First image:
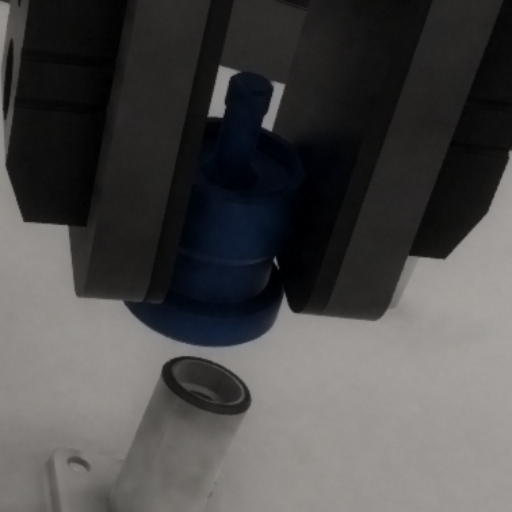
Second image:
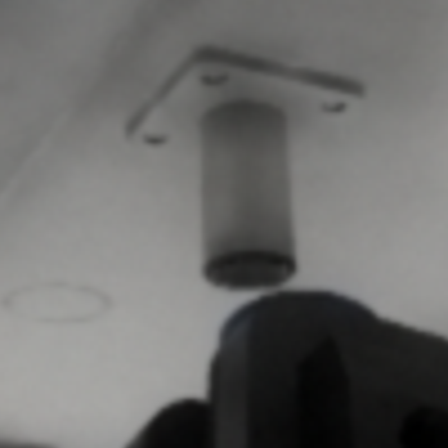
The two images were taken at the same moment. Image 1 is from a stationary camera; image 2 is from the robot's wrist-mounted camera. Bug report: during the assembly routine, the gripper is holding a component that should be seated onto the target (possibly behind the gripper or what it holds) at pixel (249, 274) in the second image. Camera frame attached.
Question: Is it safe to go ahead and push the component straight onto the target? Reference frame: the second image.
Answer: No. Swing the component's tail end 13 deg farther from the camera, pivoting on its leading end. Move the component 4.2 mm left and 0.8 mm farther from the camera. Then slide it straight on.
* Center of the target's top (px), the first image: [208, 381]
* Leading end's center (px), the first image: [197, 299]
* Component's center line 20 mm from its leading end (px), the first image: [246, 103]
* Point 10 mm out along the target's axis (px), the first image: [249, 286]
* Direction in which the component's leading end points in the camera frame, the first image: [-0.18, 0.80, 0.58]
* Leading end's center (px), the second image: [300, 332]
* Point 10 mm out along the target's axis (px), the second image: [255, 382]
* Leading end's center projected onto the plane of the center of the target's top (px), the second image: [296, 269]
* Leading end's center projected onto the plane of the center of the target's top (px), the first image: [173, 354]

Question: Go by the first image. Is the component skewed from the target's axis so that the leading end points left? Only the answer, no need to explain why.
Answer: No

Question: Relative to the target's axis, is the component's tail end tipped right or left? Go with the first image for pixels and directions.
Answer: Left
